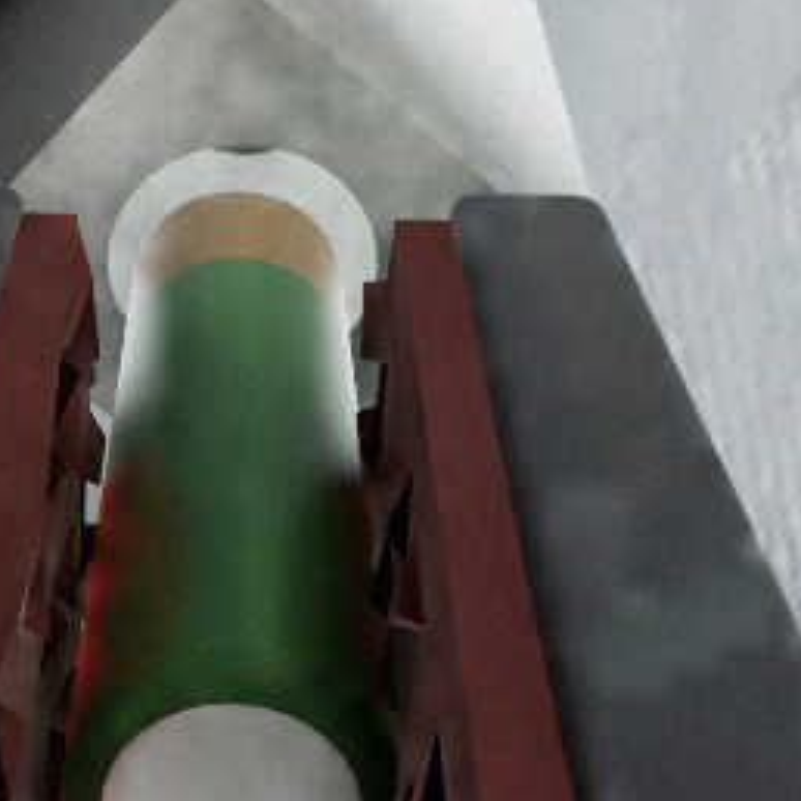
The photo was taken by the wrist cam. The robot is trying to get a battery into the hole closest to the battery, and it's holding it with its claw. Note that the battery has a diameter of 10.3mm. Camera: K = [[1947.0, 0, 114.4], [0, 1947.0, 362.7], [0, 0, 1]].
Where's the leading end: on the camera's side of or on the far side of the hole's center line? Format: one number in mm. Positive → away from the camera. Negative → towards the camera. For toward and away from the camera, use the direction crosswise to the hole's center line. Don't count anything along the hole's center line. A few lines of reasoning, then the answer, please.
Leading end at [237, 275], hole at [241, 265]
Gap along the axis ≈ 4.7 mm
Pushed straight in, it lands at [238, 229]
Its miss has a component of 35.5 px towards the camera
Scale that way ≈ 16.52 px/mm
Offset = 35.5 / 16.52 = 2.1 mm
Final answer: -2.1
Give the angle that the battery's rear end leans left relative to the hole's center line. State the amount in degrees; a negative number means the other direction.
0
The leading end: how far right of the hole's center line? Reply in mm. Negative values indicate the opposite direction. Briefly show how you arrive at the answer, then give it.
Leading end at [237, 275], hole at [241, 265]
Gap along the axis ≈ 4.7 mm
Pushed straight in, it lands at [238, 229]
Its miss has a component of 4.4 px left
Scale that way ≈ 19.05 px/mm
Offset = 4.4 / 19.05 = 0.2 mm
Final answer: -0.2
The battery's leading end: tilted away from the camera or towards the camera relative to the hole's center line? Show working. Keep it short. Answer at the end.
Leading end at [237, 275]
30 mm back along its center line: [233, 572]
If it were straight, that would be at [226, 684]
The difference has a component of 104.3 px towards the camera
At about 20.66 px/mm, that's 104.3 / 20.66 = 5.0 mm
Its rear end leans asin(5.0 / 30) = 10° that way, so its leading end points away from the camera
Final answer: away
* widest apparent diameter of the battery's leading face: 198 px
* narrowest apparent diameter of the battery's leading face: 183 px
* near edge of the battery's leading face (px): [239, 180]
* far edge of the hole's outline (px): [238, 377]
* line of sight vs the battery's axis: 21 degrees
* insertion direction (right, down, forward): [0.07, -0.55, 0.83]
